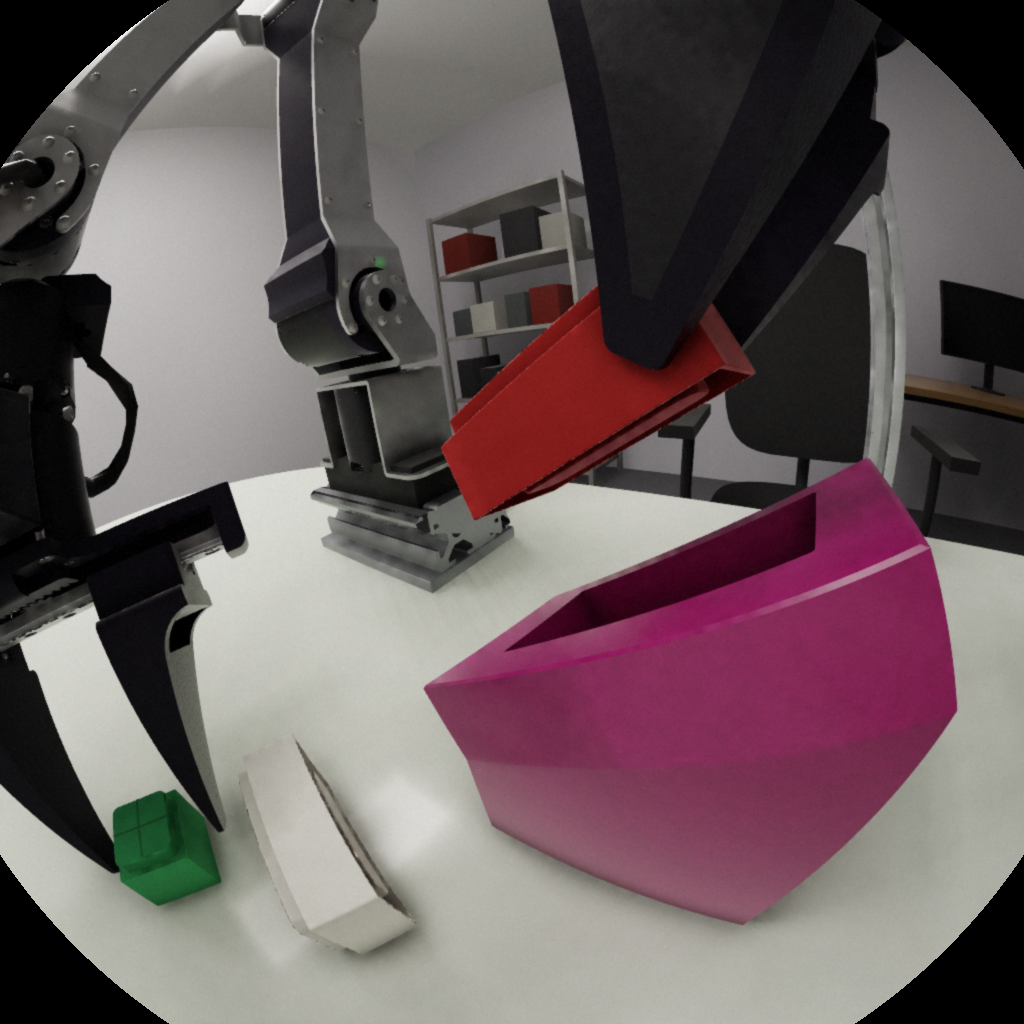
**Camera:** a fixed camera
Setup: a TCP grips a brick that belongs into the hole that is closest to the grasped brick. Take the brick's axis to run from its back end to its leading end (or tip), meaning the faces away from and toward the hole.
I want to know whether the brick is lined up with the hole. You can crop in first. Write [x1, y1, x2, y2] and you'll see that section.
[340, 160, 890, 710]
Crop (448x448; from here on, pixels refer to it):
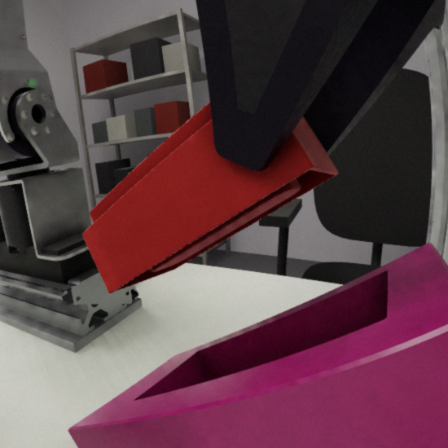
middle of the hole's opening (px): (260, 341)
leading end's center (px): (222, 234)
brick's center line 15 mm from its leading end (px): (195, 184)
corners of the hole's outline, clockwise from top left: (132, 401), (197, 351), (387, 269), (386, 318)
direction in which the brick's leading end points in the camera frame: [0.43, 0.90, -0.08]
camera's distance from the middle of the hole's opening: 8.5 cm
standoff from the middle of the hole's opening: 28 mm
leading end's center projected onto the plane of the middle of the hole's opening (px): (272, 329)
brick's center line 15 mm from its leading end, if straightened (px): (193, 185)

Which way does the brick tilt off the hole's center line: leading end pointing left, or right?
left

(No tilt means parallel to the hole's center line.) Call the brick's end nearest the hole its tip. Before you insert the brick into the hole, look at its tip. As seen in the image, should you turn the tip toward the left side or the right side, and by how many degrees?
The right side, 2 degrees

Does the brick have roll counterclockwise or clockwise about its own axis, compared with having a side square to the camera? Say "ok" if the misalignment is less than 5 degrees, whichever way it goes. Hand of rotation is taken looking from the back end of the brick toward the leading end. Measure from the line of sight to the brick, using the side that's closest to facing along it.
clockwise

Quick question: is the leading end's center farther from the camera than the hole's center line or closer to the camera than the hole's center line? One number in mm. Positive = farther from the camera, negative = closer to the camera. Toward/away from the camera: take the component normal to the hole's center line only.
6

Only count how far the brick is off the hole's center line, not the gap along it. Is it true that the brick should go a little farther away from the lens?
No
